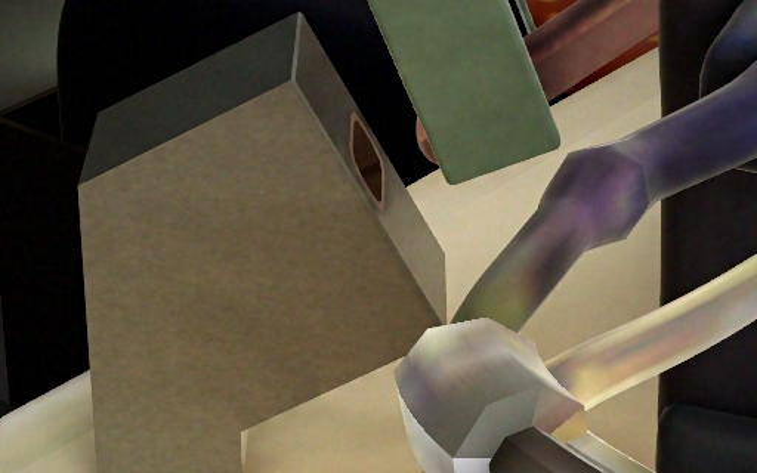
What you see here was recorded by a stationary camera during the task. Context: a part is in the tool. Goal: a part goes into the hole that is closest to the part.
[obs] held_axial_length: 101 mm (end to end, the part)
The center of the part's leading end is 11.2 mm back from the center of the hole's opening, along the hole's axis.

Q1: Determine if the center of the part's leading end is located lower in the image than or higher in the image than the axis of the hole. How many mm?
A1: 1.9 mm lower
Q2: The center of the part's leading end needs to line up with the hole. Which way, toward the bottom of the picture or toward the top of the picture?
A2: Up
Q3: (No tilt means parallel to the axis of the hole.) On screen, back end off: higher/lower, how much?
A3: Higher, 8°
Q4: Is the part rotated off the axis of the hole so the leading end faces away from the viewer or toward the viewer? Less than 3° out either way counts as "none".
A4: none
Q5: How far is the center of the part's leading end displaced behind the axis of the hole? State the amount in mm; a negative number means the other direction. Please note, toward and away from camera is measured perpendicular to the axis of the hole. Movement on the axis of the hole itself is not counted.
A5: 0.8
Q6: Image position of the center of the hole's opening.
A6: x=367, y=160
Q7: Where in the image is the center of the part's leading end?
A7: x=423, y=144
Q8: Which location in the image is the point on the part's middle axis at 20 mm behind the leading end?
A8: x=507, y=88
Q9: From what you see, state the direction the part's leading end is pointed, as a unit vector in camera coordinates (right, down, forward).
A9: [-0.81, 0.54, 0.26]
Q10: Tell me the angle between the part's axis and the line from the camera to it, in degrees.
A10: 77
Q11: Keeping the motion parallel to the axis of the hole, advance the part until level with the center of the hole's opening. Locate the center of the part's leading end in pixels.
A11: x=372, y=169
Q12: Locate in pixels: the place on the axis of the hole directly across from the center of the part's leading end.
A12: x=418, y=136
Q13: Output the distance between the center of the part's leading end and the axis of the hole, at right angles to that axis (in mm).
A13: 2.1
